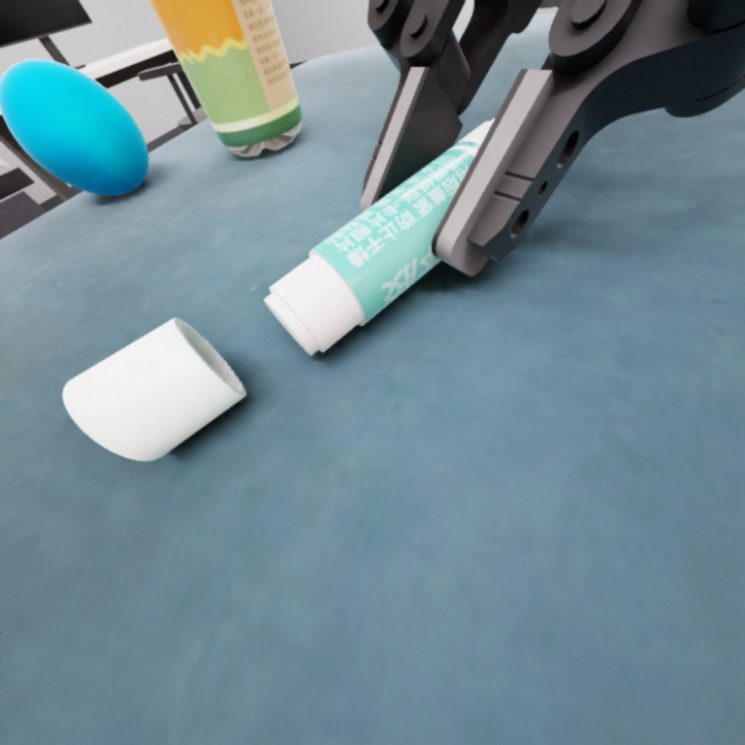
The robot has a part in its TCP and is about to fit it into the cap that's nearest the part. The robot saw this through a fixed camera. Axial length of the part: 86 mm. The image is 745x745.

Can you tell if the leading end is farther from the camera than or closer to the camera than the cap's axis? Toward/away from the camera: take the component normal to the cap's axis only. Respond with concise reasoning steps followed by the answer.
Leading end at (288, 329), cap at (213, 358)
Gap along the axis ≈ 19.4 mm
Pushed straight in, it lands at (223, 373)
Its miss has a component of 3.1 px closer to the camera
Scale that way ≈ 0.68 px/mm
Offset = 3.1 / 0.68 = 4.6 mm
Answer: Closer
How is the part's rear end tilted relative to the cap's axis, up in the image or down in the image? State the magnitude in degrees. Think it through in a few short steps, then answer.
Leading end at (288, 329)
50 mm back along its center line: (419, 225)
If it were straight, that would be at (421, 237)
The difference has a component of 11.1 px up in the image
At about 3.48 px/mm, that's 11.1 / 3.48 = 3.2 mm
Its rear end leans asin(3.2 / 50) = 4° that way, so its leading end points down in the image
Answer: Up, 4°
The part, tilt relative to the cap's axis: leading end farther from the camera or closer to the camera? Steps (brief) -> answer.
Leading end at (288, 329)
50 mm back along its center line: (419, 225)
If it were straight, that would be at (421, 237)
The difference has a component of 4.1 px closer to the camera
At about 2.16 px/mm, that's 4.1 / 2.16 = 1.9 mm
Its rear end leans asin(1.9 / 50) = 2° that way, so its leading end points farther from the camera
Answer: Farther
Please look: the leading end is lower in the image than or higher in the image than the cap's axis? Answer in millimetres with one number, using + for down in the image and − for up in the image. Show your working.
Leading end at (288, 329), cap at (213, 358)
Gap along the axis ≈ 19.4 mm
Pushed straight in, it lands at (223, 373)
Its miss has a component of 17.7 px down in the image
Scale that way ≈ 4.19 px/mm
Offset = 17.7 / 4.19 = 4.2 mm
Answer: 4.2
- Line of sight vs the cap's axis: 81°
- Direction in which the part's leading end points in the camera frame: [-0.74, 0.65, -0.18]
